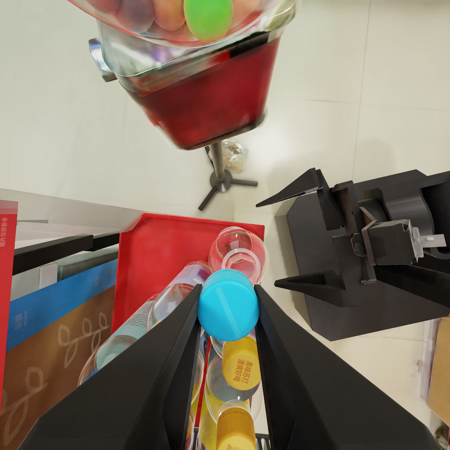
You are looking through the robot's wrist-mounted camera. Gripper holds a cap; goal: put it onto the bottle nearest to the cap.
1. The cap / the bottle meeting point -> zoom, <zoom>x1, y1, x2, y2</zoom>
<zoom>140, 220, 270, 350</zoom>
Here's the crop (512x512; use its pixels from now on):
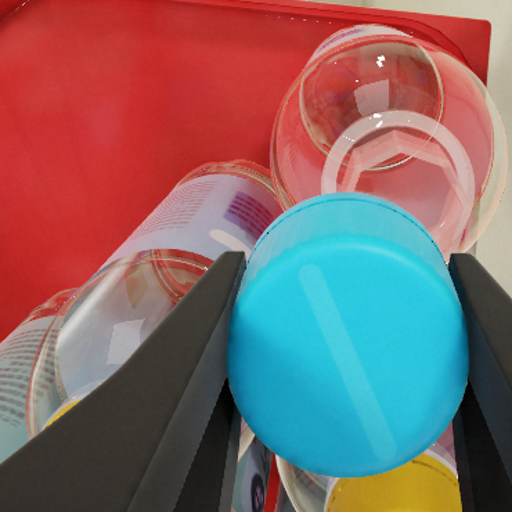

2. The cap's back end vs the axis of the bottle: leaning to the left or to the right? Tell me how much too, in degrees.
0°

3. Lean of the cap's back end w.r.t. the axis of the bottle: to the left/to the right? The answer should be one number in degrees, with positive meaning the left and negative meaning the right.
0

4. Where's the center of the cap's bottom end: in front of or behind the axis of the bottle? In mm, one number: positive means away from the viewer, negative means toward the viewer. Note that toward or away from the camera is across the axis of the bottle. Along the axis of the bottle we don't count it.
2.2

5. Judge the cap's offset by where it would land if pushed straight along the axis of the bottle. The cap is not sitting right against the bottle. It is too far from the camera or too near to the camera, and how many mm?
Too far from the camera, by 2.2 mm.

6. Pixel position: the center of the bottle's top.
(404, 211)

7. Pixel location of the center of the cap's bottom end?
(346, 296)

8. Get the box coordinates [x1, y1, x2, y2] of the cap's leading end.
[241, 192, 450, 399]

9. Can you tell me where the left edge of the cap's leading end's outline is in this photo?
(242, 310)

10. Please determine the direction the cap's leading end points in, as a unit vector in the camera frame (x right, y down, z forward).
[0.01, -0.02, 1.00]

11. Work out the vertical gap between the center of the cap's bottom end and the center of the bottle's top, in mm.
31.7 mm

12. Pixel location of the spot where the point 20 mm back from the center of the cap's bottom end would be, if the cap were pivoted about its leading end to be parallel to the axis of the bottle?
(346, 360)

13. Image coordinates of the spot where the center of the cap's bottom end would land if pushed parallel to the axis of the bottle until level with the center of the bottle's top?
(345, 231)
